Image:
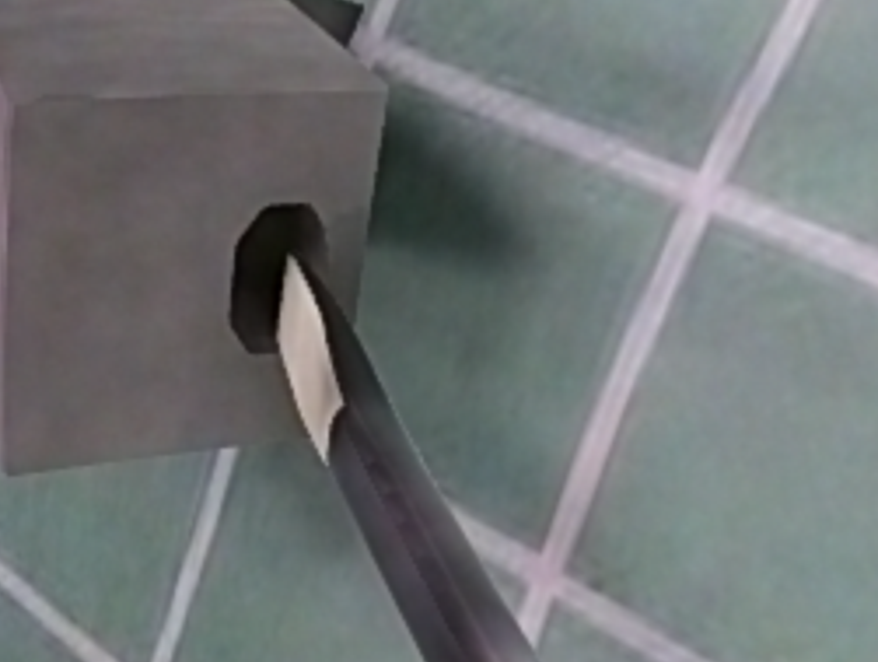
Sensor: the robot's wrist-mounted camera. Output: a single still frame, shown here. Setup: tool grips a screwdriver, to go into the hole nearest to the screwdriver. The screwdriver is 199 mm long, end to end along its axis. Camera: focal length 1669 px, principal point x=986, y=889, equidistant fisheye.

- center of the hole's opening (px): x=279, y=280
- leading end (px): x=287, y=296
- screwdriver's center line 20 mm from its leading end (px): x=342, y=402
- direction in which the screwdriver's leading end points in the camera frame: [-0.52, -0.64, 0.57]
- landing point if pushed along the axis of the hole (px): x=277, y=283
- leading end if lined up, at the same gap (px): x=288, y=293
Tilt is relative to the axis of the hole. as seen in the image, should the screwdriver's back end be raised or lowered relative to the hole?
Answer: it should be lowered.
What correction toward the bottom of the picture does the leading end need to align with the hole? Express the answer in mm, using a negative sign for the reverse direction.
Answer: -0.2
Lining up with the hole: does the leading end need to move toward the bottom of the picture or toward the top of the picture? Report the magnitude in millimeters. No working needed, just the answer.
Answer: up, 0.2 mm
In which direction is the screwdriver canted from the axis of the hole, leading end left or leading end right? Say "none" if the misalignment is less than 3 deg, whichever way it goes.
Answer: right
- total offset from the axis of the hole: 0.3 mm
